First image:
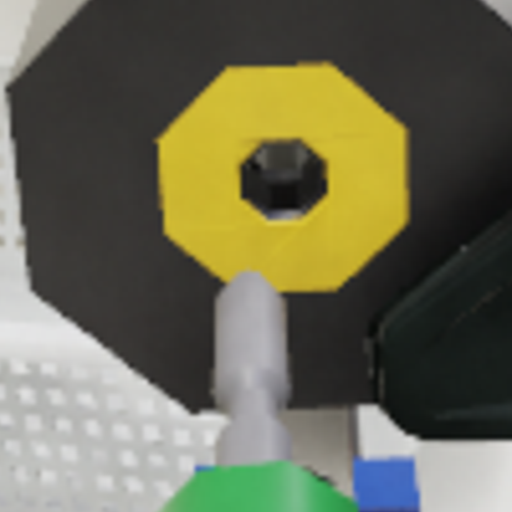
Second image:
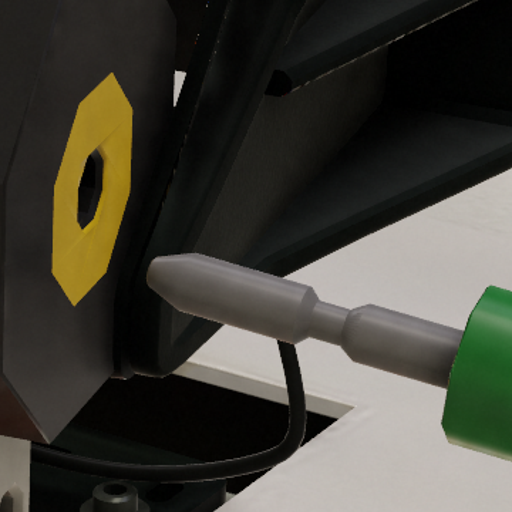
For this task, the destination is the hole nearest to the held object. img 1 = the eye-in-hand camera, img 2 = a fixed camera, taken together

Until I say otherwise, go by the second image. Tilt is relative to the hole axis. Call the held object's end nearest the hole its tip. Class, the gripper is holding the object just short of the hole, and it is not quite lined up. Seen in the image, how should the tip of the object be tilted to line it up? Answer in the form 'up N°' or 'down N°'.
down 6.0°
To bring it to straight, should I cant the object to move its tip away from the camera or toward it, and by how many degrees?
Tip away from the camera, 3.0°
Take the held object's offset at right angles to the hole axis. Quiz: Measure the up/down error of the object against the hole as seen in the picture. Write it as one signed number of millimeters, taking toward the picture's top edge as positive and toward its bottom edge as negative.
-7 mm
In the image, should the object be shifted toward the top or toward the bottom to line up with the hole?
Toward the top
